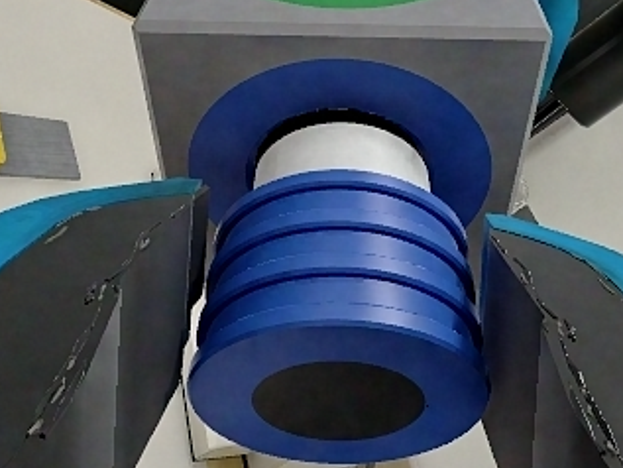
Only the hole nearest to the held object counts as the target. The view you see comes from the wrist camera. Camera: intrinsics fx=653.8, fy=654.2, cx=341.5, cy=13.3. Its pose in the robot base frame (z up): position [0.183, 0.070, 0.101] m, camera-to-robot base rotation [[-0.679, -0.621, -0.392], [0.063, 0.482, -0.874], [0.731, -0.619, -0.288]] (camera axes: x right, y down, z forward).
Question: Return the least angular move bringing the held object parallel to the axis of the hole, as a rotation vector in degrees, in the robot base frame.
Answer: [2, 0, -2]
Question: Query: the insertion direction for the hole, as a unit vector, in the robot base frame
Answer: [0.00, -0.99, 0.11]
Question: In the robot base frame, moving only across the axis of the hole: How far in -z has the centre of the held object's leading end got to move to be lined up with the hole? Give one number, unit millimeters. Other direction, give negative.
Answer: 2
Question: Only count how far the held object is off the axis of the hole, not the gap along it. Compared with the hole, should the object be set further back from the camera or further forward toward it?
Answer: Further back
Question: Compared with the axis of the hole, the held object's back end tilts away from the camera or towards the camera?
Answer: away
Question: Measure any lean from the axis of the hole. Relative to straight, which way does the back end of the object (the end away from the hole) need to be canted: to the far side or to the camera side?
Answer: Camera side
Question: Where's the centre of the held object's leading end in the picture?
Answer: (341, 180)
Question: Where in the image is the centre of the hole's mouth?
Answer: (339, 178)
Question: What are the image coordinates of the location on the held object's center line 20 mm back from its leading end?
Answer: (340, 278)
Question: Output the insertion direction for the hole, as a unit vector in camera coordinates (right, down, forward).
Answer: [0.02, -0.55, 0.84]
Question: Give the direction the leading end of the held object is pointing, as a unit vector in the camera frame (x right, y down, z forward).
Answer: [0.01, -0.59, 0.81]
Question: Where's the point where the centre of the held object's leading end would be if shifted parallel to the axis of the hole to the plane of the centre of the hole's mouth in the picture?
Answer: (342, 169)
